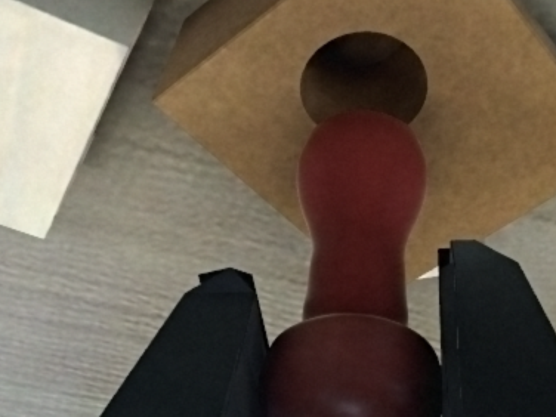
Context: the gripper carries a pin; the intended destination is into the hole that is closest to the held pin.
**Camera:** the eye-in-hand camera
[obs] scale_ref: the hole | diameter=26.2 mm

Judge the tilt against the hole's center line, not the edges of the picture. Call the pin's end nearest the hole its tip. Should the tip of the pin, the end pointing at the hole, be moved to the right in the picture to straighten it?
No
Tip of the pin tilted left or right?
Right
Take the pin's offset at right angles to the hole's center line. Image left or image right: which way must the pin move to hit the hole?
Image right
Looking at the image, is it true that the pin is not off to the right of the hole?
Yes
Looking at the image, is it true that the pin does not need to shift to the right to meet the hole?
No
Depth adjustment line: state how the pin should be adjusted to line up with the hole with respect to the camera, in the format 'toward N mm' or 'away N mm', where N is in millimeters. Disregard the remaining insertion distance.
toward 9 mm
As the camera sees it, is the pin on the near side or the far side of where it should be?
the far side
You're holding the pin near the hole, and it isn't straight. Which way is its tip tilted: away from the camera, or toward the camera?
toward
